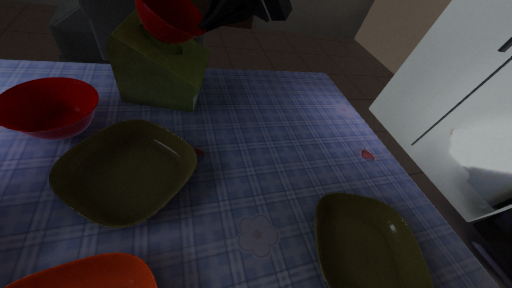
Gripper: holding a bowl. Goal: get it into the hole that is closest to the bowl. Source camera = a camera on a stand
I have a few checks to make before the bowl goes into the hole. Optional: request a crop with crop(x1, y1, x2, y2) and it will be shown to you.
crop(100, 0, 220, 120)
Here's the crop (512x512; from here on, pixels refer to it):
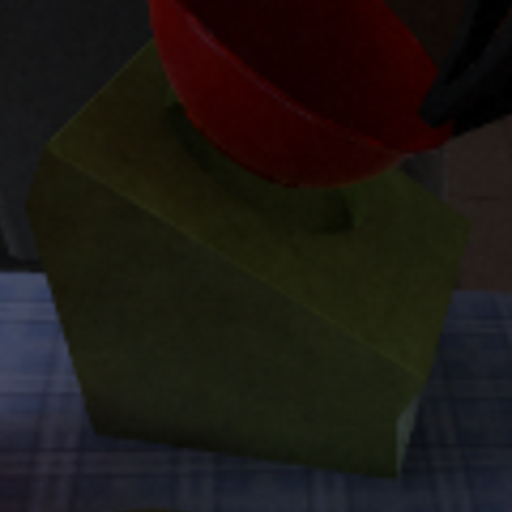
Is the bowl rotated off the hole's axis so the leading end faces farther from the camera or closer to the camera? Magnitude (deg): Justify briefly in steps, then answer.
If it were straight, the bowl would be seen about 59° from end-on
It's seen about 60° from end-on
Its back end leans 60 - 59 = 1° farther from the camera, so its leading end points closer to the camera
Answer: closer, 1°
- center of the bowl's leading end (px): [257, 130]
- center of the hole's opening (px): [272, 155]
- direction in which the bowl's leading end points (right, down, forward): [-0.66, 0.49, 0.58]
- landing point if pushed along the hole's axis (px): [242, 160]
